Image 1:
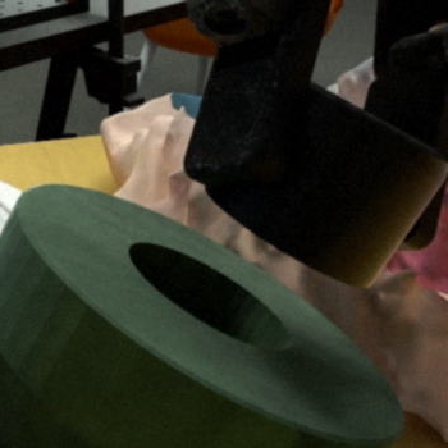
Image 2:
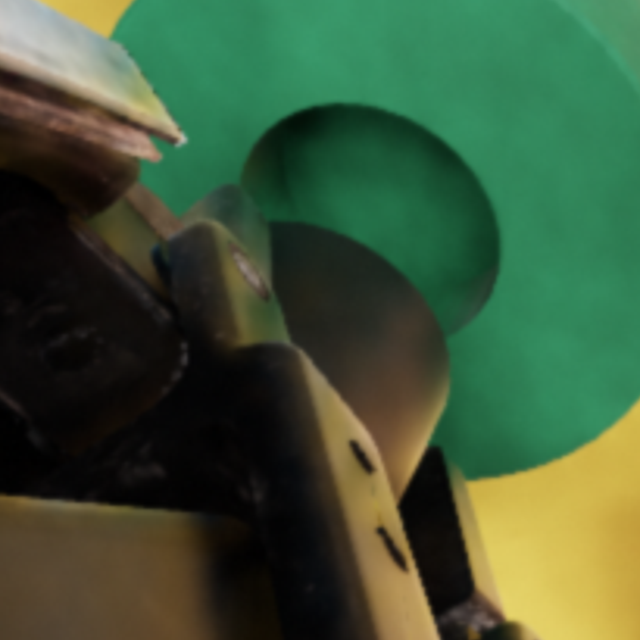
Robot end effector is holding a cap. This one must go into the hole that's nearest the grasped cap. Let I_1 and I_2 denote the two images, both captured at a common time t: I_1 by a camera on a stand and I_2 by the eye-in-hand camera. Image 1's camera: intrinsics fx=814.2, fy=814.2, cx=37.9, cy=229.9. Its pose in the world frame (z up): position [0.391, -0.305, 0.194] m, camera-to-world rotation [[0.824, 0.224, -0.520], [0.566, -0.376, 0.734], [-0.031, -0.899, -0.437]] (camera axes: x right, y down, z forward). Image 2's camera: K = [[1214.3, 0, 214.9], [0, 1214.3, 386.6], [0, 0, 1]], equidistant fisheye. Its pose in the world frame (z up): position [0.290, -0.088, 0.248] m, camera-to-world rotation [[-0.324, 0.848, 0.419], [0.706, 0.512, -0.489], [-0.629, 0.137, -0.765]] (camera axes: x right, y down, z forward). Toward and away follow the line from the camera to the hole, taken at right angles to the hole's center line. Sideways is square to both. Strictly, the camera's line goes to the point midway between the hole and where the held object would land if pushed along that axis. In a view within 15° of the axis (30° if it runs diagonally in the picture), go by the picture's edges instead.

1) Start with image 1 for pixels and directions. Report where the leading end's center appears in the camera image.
(285, 234)

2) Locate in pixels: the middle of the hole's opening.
(209, 292)

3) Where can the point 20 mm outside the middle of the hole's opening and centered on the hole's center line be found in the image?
(260, 212)

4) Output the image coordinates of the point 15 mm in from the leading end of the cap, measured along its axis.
(329, 170)

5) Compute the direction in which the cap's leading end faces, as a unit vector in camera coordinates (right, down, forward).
[-0.47, 0.83, 0.31]

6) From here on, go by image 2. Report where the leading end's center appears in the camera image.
(310, 346)

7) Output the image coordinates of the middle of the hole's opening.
(364, 231)

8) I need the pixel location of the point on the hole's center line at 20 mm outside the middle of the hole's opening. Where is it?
(311, 310)

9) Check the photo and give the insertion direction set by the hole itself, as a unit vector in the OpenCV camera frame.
[0.43, -0.58, 0.69]

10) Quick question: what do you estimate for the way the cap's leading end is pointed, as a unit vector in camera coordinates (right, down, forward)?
[0.42, -0.60, 0.68]

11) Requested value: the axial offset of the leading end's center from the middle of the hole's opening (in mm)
19 mm

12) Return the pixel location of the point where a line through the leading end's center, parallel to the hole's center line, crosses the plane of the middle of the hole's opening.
(360, 270)

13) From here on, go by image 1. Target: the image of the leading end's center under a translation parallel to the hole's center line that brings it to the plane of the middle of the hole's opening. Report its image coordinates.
(236, 310)

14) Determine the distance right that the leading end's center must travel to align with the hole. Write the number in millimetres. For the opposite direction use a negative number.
-7

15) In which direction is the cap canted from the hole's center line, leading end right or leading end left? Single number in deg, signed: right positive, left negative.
-1
